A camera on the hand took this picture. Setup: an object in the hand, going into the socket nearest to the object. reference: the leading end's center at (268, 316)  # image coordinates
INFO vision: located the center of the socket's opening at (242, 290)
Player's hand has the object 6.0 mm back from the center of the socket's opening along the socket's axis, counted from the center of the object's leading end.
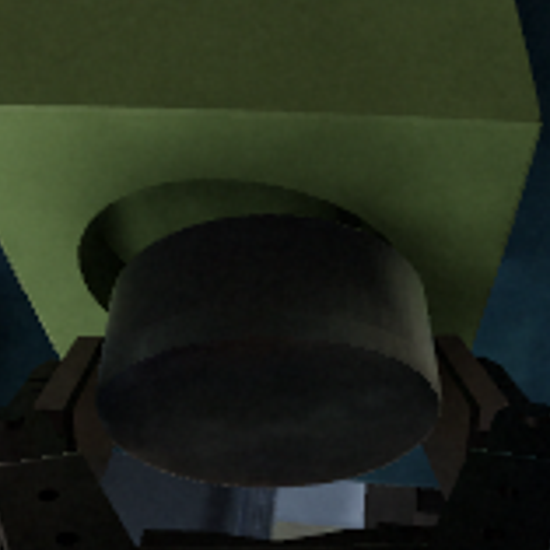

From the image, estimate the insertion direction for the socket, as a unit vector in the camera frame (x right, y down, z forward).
[0.11, -0.75, 0.65]
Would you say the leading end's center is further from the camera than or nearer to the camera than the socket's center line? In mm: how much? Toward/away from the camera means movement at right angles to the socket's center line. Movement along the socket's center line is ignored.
1.2 mm nearer
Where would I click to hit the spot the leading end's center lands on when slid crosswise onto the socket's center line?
(238, 315)
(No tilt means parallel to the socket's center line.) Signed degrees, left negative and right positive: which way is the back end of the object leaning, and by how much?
+6°
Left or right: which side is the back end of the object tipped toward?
Right
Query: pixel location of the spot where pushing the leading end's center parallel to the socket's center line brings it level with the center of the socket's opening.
(271, 290)
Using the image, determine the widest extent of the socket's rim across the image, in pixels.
336
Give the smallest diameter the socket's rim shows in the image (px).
184
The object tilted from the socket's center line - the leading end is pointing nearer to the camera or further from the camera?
Further
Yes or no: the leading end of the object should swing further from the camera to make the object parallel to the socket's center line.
No
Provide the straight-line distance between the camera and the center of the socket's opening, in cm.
15.6 cm
